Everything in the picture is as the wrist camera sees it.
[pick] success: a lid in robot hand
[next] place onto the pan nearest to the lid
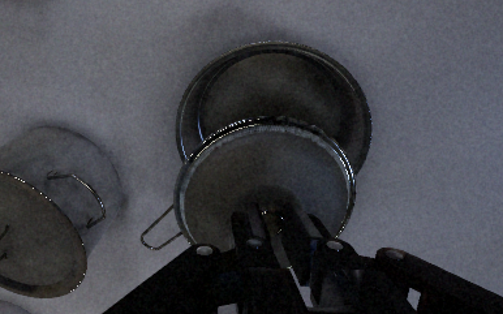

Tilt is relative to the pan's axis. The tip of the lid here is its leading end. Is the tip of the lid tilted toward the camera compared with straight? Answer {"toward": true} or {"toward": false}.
{"toward": false}
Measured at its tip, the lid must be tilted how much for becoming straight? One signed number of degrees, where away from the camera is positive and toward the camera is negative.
-5°
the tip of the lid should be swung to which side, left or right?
right
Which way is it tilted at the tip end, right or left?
left
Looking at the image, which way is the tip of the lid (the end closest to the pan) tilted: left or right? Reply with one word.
left
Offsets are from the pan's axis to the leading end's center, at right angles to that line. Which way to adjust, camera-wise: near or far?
Near.
